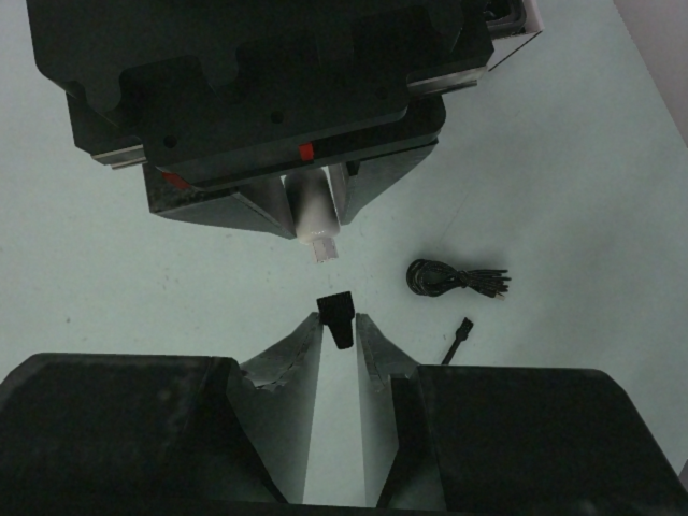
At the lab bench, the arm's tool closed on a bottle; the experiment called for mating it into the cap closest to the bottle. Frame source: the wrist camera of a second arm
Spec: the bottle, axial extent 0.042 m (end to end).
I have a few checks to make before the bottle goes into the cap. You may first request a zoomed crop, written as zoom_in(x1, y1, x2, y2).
zoom_in(250, 150, 430, 330)
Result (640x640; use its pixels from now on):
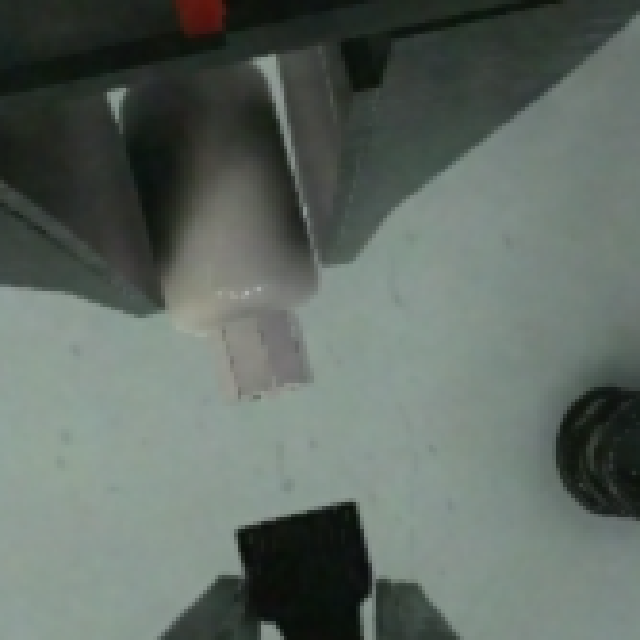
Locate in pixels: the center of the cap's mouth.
x=294, y=514
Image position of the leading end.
x=269, y=393
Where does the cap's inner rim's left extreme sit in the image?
x=242, y=527
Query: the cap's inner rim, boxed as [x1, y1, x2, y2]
[243, 501, 346, 527]
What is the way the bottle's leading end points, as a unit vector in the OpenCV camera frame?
[0.25, 0.96, -0.09]
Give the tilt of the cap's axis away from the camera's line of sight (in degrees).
88.9
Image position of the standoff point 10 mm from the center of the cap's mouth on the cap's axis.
x=276, y=437
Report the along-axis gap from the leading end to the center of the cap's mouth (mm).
16
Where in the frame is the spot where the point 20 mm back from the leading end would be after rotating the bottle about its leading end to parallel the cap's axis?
x=234, y=243
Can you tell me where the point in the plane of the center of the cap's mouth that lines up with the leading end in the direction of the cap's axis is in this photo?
x=298, y=513
